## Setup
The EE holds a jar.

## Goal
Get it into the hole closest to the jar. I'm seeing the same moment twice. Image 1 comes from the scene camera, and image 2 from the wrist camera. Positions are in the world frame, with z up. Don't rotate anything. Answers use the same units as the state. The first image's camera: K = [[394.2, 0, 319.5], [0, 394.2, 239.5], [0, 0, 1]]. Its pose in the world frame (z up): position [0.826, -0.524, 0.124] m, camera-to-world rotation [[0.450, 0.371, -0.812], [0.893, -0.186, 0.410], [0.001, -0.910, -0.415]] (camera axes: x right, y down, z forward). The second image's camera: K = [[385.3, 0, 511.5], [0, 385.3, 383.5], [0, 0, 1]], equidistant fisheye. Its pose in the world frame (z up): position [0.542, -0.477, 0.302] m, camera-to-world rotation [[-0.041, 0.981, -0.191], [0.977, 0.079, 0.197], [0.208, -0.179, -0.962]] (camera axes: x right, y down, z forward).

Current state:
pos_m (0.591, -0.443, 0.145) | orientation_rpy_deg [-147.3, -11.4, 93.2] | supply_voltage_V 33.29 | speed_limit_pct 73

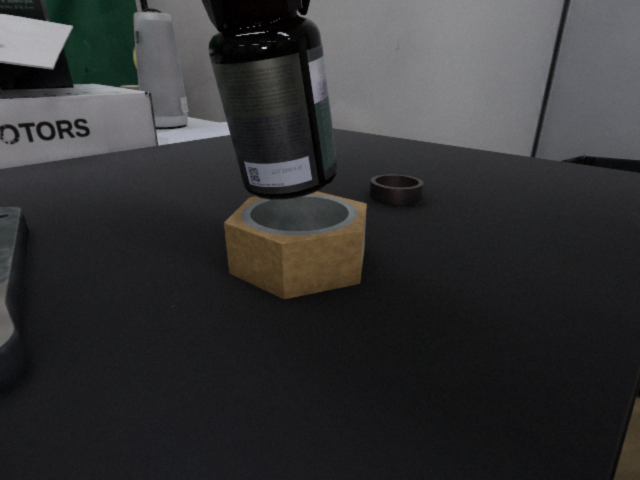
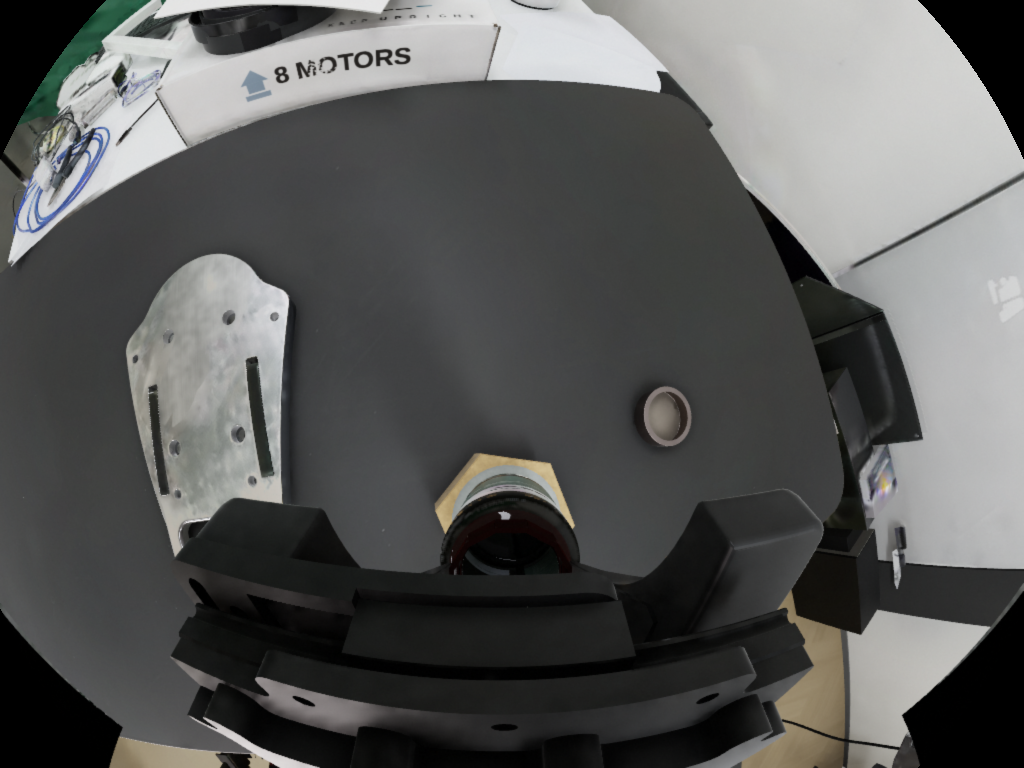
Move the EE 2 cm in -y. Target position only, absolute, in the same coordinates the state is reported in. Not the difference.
(0.591, -0.463, 0.145)

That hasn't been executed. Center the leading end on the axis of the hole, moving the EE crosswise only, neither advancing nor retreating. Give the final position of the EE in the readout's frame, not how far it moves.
(0.594, -0.439, 0.145)
